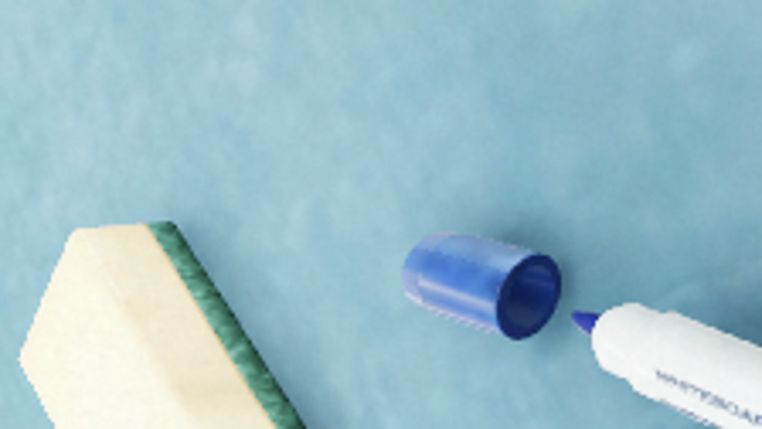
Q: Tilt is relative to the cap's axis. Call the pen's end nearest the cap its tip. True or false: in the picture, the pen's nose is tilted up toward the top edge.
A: True
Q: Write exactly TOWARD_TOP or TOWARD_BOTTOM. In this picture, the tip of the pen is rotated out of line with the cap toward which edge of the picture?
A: TOWARD_TOP
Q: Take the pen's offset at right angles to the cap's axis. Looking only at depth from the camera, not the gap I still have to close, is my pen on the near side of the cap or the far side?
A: It's on the near side.
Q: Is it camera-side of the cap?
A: Yes.
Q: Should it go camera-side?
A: No.
